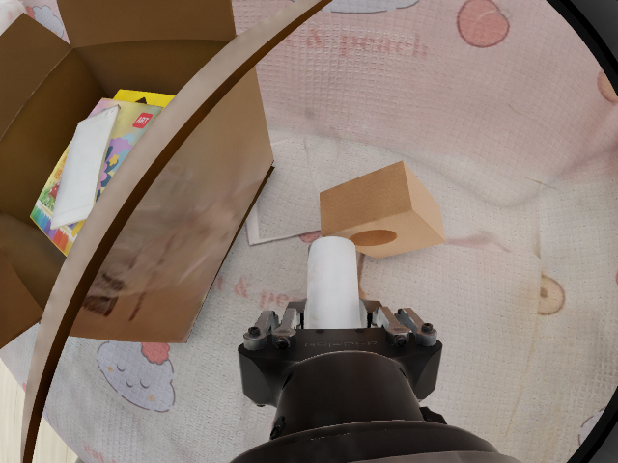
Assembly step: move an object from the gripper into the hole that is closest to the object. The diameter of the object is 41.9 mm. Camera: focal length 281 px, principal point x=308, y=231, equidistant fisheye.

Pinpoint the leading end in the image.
x=331, y=248

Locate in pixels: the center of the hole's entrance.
x=373, y=238

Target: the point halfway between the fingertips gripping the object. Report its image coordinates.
x=332, y=300

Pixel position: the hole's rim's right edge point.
x=397, y=236

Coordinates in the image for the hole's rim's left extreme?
x=348, y=240

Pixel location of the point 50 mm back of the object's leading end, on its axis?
x=333, y=302

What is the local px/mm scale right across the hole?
1.1

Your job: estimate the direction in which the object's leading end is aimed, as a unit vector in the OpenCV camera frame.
[0.01, -0.84, 0.54]

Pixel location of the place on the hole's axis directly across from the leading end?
x=373, y=246

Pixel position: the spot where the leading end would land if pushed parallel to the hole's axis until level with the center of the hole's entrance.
x=331, y=240

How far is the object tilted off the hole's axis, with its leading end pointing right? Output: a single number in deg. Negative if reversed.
0

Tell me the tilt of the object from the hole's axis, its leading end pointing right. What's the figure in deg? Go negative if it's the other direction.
0

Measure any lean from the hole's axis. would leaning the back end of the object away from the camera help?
yes

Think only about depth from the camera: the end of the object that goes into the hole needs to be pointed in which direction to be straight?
Toward the camera
